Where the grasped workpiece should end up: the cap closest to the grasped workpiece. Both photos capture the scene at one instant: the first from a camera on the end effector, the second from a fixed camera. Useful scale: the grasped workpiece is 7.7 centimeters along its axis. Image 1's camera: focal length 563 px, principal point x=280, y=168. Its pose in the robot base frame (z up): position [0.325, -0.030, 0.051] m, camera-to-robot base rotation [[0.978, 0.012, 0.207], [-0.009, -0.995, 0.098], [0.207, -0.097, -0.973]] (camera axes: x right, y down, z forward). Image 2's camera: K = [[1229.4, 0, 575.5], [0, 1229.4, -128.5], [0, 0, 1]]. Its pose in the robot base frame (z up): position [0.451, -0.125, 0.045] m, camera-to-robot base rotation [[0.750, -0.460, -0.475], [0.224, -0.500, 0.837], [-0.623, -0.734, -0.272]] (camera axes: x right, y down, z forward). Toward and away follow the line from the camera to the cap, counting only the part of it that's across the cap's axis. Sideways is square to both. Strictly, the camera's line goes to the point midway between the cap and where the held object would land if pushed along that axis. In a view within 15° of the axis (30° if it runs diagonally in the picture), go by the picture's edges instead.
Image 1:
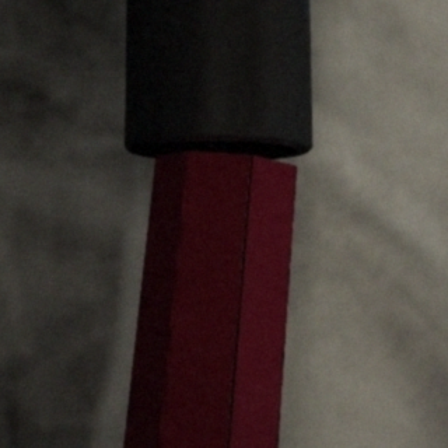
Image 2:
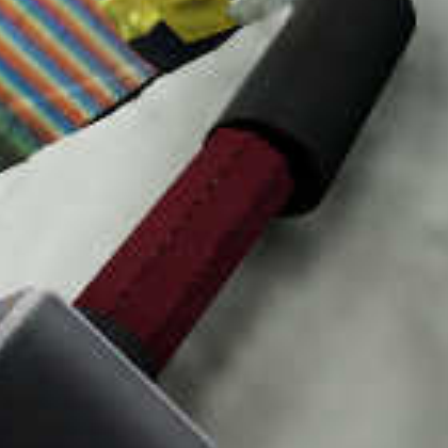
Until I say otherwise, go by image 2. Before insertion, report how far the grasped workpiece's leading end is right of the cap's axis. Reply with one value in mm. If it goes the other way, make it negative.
-1.7

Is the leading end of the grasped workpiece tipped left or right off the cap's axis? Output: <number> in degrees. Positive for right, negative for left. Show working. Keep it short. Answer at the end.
Leading end at x=249, y=166
30 mm back along its center line: x=95, y=363
If it were straight, that would be at x=120, y=367
The difference has a component of 23.8 px left
At about 9.61 px/mm, that's 23.8 / 9.61 = 2.5 mm
Its rear end leans asin(2.5 / 30) = 5° that way, so its leading end points right
So: +5

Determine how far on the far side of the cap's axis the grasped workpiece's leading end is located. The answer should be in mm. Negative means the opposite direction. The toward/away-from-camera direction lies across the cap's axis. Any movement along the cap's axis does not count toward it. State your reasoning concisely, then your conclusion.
Image 2: leading end at x=249, y=166, cap at x=263, y=170
Image 1: leading end at x=229, y=166, cap at x=220, y=151
Let g be the gap along the axis, d the offset away from image 2's camera, and s the offset to the right in image 2
s ≈ -1.7 mm
In image 2 it looks 0.4 mm out along the axis: 0.78 g + 0.62 d = 0.4
In image 1 it looks 0.8 mm across the axis (right is positive): -0.97 d + 0.24 s = 0.8
Solving: g = 1.5 mm, d = -1.2 mm
So: -1.2
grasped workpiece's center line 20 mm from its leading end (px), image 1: x=207, y=406
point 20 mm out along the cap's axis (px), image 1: x=220, y=377
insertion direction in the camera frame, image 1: [-0.01, -1.00, 0.10]
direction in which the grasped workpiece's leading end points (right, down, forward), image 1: [0.07, -0.98, 0.17]
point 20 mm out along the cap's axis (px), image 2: x=185, y=294
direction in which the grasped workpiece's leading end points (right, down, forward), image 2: [0.33, -0.50, 0.80]
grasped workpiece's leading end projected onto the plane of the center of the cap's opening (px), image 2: x=254, y=157
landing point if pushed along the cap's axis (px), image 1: x=229, y=148
